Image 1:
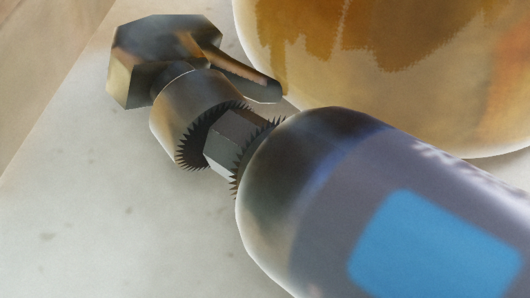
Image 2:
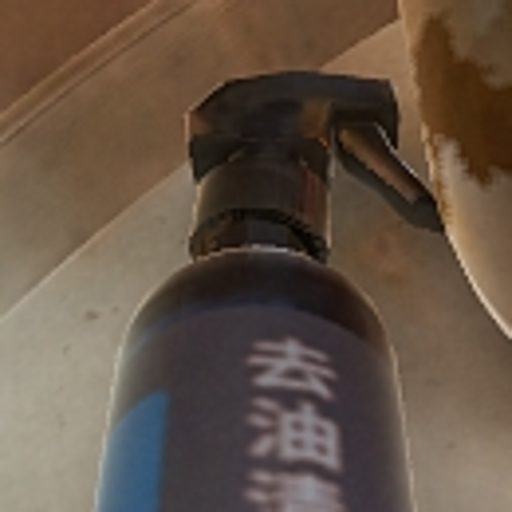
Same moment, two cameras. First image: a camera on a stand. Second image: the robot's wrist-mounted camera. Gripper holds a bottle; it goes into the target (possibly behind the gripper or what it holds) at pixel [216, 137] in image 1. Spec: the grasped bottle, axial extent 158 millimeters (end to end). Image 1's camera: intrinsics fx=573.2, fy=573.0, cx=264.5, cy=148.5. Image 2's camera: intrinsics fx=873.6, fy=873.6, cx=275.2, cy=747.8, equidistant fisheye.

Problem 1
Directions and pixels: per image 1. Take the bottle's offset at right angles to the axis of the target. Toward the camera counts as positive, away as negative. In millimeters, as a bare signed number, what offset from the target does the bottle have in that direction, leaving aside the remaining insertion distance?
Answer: 3.0
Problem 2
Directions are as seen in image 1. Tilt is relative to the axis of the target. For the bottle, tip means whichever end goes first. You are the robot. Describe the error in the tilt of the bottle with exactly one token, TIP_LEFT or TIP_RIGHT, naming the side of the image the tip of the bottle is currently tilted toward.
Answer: TIP_LEFT
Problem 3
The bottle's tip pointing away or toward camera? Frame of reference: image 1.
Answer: away
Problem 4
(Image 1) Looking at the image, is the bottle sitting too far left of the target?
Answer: No
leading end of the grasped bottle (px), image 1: (229, 138)
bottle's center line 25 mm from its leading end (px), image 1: (289, 176)
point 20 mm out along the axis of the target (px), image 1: (253, 182)
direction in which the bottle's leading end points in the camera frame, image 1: [-0.69, -0.43, 0.58]
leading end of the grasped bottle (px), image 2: (257, 259)
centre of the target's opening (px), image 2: (259, 252)
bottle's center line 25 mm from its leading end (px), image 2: (256, 333)
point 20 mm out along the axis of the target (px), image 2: (252, 326)
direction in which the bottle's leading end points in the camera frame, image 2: [-0.01, -0.92, 0.39]
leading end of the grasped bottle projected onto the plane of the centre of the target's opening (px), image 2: (259, 240)
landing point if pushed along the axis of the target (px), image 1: (220, 127)
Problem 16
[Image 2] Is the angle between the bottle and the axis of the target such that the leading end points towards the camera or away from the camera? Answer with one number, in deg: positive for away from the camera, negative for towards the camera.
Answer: +16
